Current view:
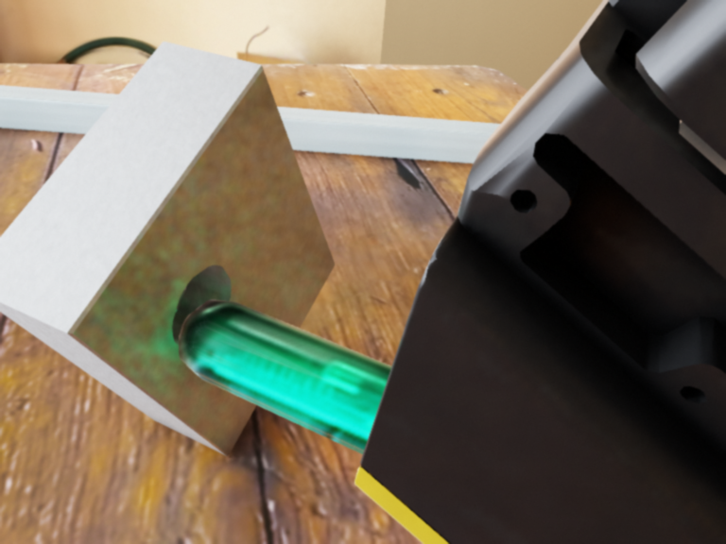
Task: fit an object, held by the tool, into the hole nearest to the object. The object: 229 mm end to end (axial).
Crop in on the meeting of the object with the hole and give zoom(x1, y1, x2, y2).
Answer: zoom(120, 180, 420, 480)
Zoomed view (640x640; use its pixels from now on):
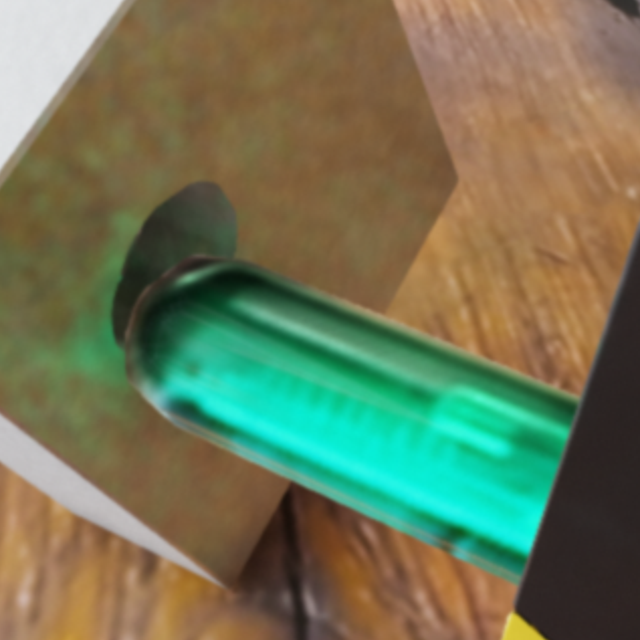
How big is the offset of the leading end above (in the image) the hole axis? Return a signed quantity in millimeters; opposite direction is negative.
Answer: -5.1
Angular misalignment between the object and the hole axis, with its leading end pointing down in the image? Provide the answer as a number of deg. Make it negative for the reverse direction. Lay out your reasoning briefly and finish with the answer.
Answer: Leading end at (152, 315)
30 mm back along its center line: (396, 423)
If it were straight, that would be at (394, 418)
The difference has a component of 4.9 px down in the image
At about 10.25 px/mm, that's 4.9 / 10.25 = 0.5 mm
Its tail end leans asin(0.5 / 30) = 1° that way, so its leading end points up in the image
=> -1
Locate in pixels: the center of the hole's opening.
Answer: (178, 274)
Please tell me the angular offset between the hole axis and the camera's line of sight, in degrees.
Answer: 58
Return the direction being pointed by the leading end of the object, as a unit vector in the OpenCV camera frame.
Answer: [-0.89, -0.33, 0.31]
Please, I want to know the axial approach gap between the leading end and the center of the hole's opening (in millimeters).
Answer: 1.2
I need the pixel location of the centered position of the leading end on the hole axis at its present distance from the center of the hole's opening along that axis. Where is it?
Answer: (187, 277)
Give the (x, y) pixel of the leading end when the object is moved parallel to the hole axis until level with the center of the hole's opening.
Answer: (143, 311)
